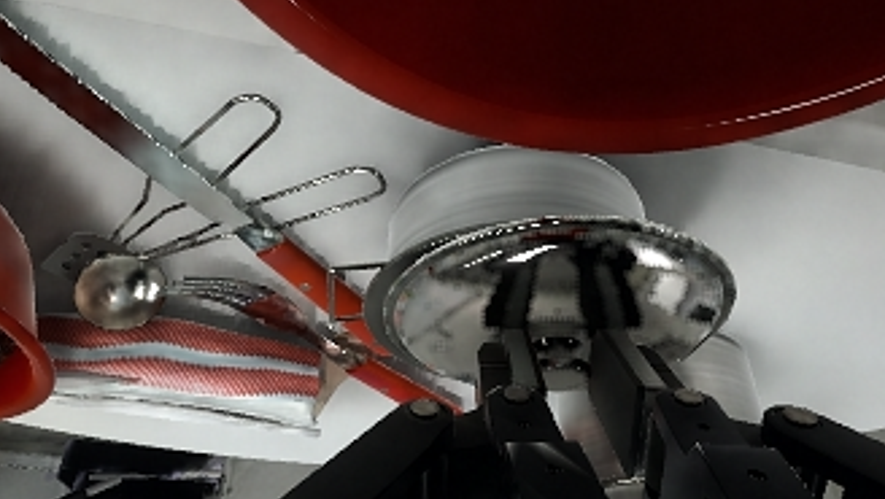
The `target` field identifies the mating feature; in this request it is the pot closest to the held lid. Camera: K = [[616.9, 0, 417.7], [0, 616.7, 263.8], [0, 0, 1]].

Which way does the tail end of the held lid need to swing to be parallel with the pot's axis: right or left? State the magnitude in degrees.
left, 0.5°

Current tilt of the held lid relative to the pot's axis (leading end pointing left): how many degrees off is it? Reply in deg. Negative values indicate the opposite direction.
0.5

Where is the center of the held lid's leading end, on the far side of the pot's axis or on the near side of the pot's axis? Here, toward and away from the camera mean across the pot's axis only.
near side

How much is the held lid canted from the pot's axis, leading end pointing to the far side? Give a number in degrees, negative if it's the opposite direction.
-0.9
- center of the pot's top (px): [518, 323]
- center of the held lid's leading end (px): [551, 316]
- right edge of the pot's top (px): [684, 313]
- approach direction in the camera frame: [0.04, -0.82, 0.57]
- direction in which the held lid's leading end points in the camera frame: [0.03, -0.83, 0.56]
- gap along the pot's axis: 9.2 mm
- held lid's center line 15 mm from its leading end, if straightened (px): [556, 364]
